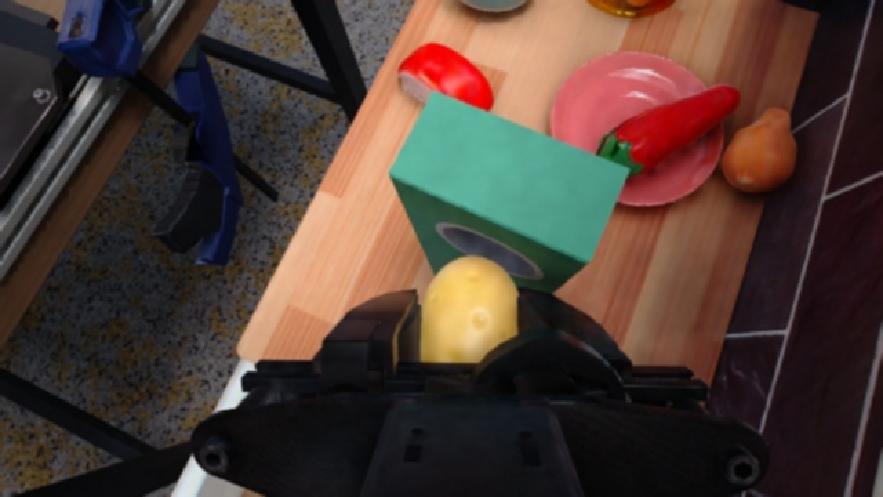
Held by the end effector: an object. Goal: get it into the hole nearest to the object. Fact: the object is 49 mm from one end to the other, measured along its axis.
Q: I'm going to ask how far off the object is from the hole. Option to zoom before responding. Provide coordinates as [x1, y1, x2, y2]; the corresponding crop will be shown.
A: [370, 180, 610, 420]
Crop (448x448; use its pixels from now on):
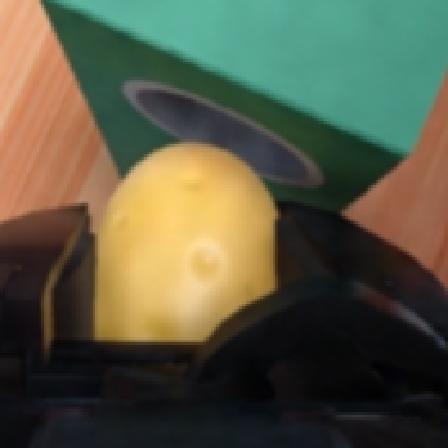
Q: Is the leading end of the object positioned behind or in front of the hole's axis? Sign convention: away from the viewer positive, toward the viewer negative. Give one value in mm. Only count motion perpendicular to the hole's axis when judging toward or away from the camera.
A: 1
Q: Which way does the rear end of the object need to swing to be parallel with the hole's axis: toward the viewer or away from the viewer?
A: away
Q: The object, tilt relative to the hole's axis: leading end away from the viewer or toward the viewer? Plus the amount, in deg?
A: away, 2°
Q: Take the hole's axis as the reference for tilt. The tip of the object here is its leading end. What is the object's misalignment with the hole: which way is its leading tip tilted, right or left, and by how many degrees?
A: Left, 22 degrees
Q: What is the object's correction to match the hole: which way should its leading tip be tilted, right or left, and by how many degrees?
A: Right, 22 degrees
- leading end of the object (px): (196, 144)
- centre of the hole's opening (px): (220, 136)
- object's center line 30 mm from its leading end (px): (185, 324)
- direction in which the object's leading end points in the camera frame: [0.08, -0.97, 0.24]
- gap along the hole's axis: 3 mm
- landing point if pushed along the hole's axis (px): (203, 129)
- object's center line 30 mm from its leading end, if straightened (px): (117, 305)
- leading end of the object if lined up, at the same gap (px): (213, 151)
